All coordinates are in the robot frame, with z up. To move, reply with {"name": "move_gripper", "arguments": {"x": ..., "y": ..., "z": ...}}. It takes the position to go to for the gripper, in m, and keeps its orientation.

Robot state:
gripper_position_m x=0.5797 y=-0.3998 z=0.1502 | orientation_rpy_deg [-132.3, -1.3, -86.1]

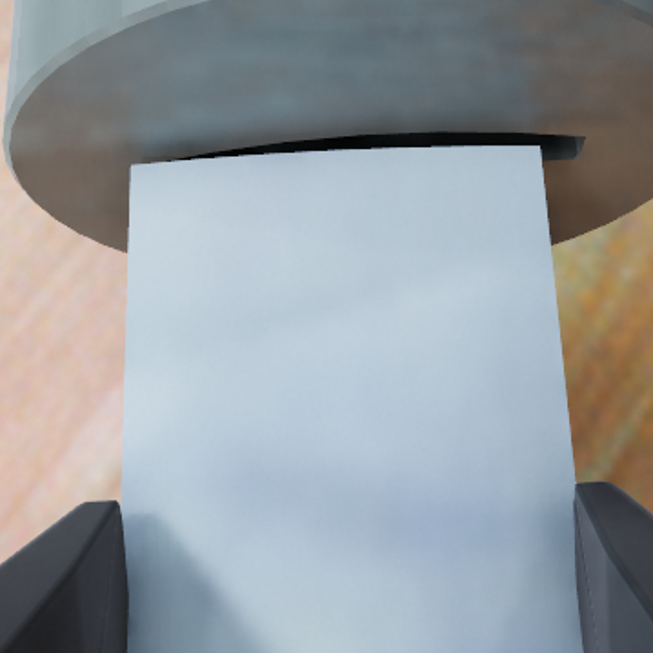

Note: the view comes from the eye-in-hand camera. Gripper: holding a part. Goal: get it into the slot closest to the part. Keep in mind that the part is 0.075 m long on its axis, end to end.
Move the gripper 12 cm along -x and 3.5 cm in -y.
{"name": "move_gripper", "arguments": {"x": 0.4597, "y": -0.4348, "z": 0.1502}}
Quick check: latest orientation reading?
[-132.3, -1.3, -86.1]
